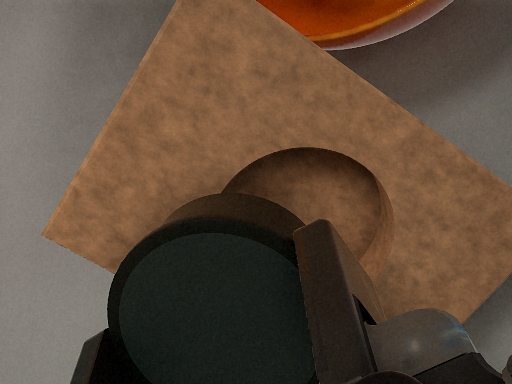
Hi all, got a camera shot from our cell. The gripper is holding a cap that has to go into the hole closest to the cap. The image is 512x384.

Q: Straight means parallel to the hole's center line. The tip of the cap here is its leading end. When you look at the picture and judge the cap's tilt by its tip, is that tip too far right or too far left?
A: The tip is too far right.

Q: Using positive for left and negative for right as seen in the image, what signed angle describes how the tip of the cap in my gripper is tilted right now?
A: -8°

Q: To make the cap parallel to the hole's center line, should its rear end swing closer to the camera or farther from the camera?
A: Farther

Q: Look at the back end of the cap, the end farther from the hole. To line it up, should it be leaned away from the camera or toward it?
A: Away

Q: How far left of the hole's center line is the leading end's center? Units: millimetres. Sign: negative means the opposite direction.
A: 16.7

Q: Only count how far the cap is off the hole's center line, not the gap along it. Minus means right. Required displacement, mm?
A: -16.7 mm

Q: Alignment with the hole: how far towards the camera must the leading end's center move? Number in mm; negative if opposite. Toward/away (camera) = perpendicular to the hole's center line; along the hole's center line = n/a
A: 7.0
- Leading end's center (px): (236, 280)
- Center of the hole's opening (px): (302, 236)
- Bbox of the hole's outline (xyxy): [208, 147, 394, 314]
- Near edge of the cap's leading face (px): (224, 192)
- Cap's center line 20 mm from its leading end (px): (220, 329)
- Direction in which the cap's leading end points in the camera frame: [0.12, -0.32, 0.94]
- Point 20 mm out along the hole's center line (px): (314, 282)
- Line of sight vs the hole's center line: 28°
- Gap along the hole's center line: 4.4 mm
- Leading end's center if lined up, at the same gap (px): (304, 245)
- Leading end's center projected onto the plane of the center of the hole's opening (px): (236, 270)
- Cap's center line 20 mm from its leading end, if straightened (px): (235, 334)
